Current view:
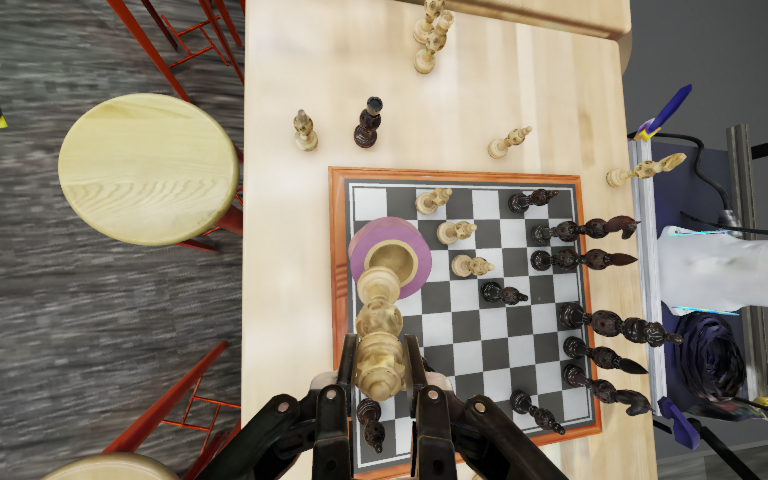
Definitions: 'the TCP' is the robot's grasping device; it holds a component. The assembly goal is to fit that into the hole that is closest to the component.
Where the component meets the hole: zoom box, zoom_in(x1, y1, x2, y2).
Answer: zoom_in(300, 220, 550, 470)
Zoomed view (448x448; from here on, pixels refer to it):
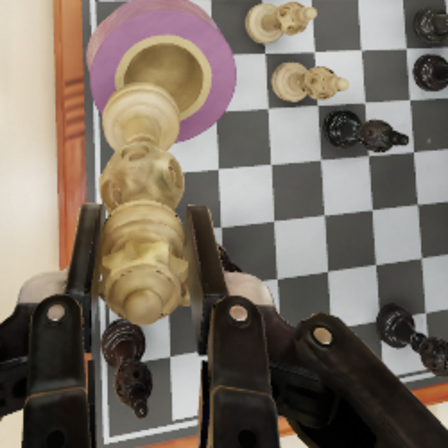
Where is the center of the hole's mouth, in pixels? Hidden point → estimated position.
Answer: [164, 81]
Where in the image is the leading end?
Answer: [141, 117]
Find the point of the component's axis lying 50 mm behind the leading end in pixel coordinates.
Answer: [145, 180]
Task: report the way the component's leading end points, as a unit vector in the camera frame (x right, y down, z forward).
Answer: [-0.05, -0.32, 0.95]
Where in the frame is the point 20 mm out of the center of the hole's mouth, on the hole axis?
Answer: [168, 99]
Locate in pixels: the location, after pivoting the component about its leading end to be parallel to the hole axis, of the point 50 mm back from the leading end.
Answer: [147, 182]
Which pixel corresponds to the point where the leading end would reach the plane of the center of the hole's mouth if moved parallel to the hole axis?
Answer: [139, 97]
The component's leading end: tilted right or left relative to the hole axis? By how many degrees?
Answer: right, 1 degree
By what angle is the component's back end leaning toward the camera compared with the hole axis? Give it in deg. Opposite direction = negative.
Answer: 1
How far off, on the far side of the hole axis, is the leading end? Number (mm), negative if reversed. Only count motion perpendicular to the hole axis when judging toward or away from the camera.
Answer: 7
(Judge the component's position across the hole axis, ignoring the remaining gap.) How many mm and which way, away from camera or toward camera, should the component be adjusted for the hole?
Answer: 7 mm toward the camera.
